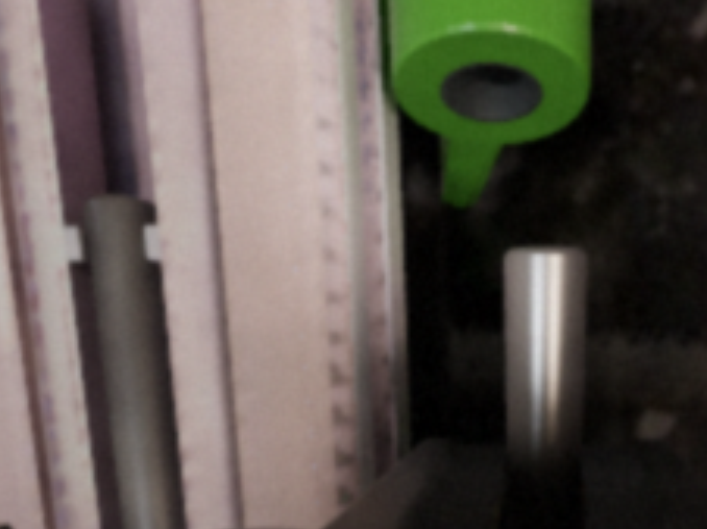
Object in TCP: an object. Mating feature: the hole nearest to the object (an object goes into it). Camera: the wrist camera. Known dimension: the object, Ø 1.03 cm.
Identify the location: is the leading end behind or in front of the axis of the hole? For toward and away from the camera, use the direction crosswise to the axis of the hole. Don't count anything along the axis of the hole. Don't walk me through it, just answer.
in front
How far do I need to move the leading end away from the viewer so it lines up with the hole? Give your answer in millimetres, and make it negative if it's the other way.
2
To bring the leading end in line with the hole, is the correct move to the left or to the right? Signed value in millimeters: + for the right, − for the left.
-7
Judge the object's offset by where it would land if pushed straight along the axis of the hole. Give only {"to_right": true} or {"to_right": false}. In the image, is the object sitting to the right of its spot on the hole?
{"to_right": true}
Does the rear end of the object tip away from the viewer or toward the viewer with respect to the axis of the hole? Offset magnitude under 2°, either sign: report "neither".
away
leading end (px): [546, 248]
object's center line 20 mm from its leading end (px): [544, 419]
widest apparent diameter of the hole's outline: 92 px
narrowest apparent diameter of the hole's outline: 54 px
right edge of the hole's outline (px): [537, 94]
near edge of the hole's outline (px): [489, 65]
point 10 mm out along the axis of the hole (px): [492, 186]
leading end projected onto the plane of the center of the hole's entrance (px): [546, 85]
